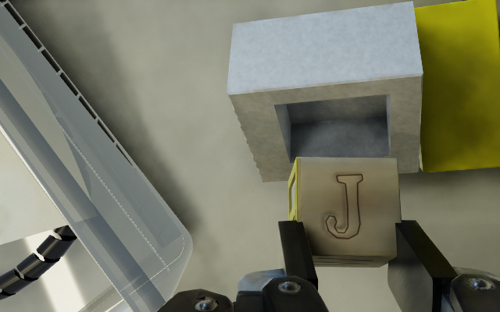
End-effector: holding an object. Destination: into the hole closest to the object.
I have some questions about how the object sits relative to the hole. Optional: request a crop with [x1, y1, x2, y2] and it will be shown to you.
[200, 12, 500, 312]
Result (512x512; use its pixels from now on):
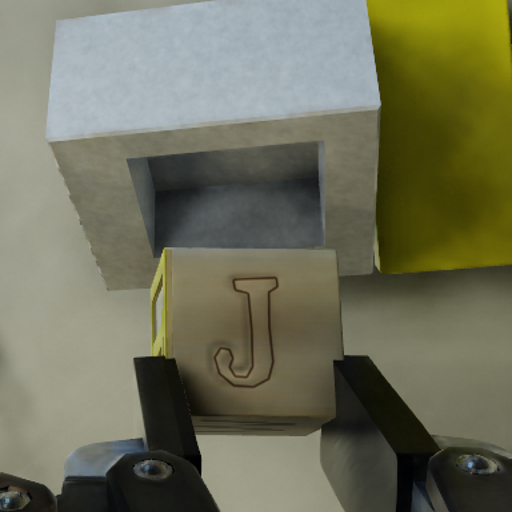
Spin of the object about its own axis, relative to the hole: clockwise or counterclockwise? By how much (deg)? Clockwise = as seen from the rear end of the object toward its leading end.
Clockwise, 13 degrees
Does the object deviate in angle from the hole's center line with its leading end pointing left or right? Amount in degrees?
0 degrees
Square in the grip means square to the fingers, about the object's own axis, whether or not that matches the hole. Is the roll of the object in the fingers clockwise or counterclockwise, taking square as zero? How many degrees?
Counterclockwise, 1 degree
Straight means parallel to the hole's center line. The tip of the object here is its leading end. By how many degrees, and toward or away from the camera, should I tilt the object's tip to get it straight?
15 degrees, away from the camera.
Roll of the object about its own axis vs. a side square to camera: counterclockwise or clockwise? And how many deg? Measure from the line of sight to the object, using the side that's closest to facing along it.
Clockwise, 9 degrees
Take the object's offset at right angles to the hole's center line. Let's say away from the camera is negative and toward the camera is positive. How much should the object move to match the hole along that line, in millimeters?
+3.1 mm
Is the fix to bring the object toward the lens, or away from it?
Toward the lens, 3.1 mm.
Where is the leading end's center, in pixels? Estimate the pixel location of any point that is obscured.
[236, 270]
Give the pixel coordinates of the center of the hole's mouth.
[231, 204]
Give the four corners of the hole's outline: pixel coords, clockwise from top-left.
[123, 158], [324, 140], [327, 246], [154, 258]
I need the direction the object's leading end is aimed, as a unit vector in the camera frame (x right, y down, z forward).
[0.01, -0.95, 0.30]
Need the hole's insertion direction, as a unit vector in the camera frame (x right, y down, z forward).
[0.05, -0.85, 0.53]
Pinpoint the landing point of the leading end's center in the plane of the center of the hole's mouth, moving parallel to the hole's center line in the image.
[234, 213]
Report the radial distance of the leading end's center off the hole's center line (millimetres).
3.1 mm
